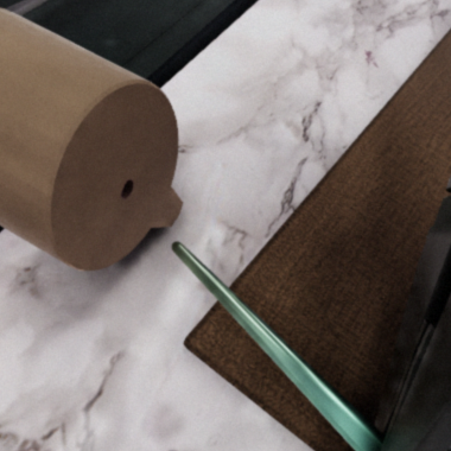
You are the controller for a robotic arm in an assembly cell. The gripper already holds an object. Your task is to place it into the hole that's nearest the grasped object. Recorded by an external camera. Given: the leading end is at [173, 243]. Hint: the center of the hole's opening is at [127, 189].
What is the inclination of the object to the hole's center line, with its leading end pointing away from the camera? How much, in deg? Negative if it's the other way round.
5
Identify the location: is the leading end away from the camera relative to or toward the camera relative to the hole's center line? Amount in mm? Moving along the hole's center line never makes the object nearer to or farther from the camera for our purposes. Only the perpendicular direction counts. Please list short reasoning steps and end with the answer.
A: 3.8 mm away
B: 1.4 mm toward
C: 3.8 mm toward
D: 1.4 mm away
Leading end at [173, 243], hole at [127, 189]
Gap along the axis ≈ 15.2 mm
Pushed straight in, it lands at [123, 215]
Its miss has a component of 8.1 px away from the camera
Scale that way ≈ 2.13 px/mm
Offset = 8.1 / 2.13 = 3.8 mm
=> A
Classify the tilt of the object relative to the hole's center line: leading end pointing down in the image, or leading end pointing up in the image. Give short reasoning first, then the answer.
Leading end at [173, 243]
50 mm back along its center line: [318, 387]
If it were straight, that would be at [349, 341]
The difference has a component of 53.1 px down in the image
At about 4.17 px/mm, that's 53.1 / 4.17 = 12.7 mm
Its back end leans asin(12.7 / 50) = 15° that way, so its leading end points up in the image
=> Up
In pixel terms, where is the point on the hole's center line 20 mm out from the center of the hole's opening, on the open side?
[197, 227]
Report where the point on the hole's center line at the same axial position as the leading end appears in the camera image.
[180, 218]
